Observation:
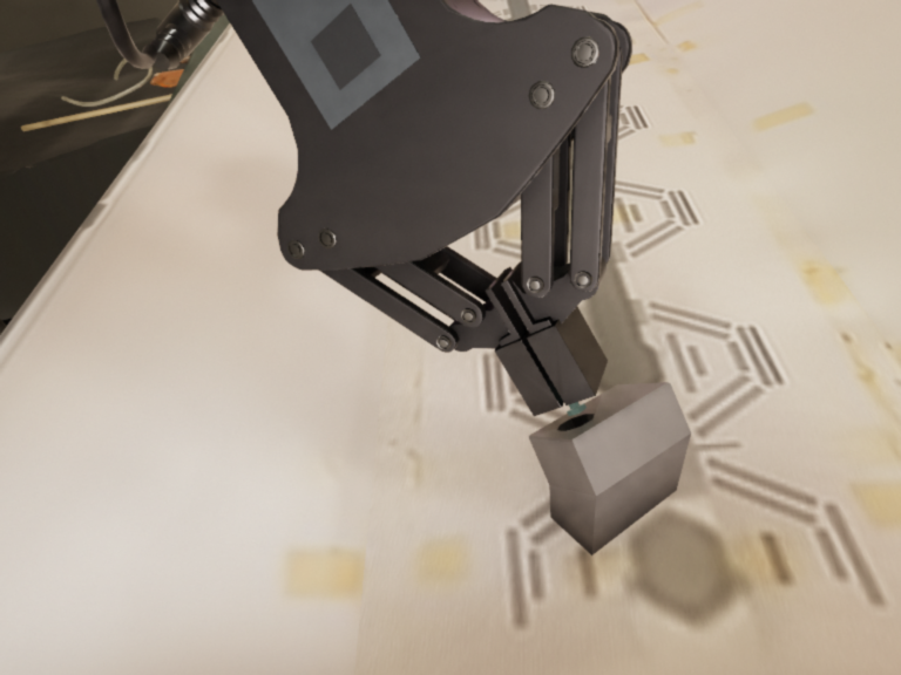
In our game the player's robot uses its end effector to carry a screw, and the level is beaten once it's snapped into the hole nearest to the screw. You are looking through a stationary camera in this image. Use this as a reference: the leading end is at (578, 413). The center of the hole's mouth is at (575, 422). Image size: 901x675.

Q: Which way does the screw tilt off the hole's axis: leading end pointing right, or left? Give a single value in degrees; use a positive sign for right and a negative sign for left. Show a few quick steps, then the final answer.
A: Leading end at (578, 413)
10 mm back along its center line: (559, 376)
If it were straight, that would be at (562, 375)
The difference has a component of 2.9 px left
At about 4.17 px/mm, that's 2.9 / 4.17 = 0.7 mm
Its rear end leans asin(0.7 / 10) = 4° that way, so its leading end points right
Answer: +4

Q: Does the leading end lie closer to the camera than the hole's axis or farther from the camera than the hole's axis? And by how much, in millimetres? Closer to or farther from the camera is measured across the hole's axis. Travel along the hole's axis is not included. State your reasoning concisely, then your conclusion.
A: Leading end at (578, 413), hole at (575, 422)
Gap along the axis ≈ 1.0 mm
Pushed straight in, it lands at (580, 417)
Its miss has a component of 3.0 px farther from the camera
Scale that way ≈ 1.11 px/mm
Offset = 3.0 / 1.11 = 2.7 mm
Answer: Farther, 2.7 mm
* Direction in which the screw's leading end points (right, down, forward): [0.44, 0.89, -0.09]
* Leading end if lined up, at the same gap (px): (574, 418)
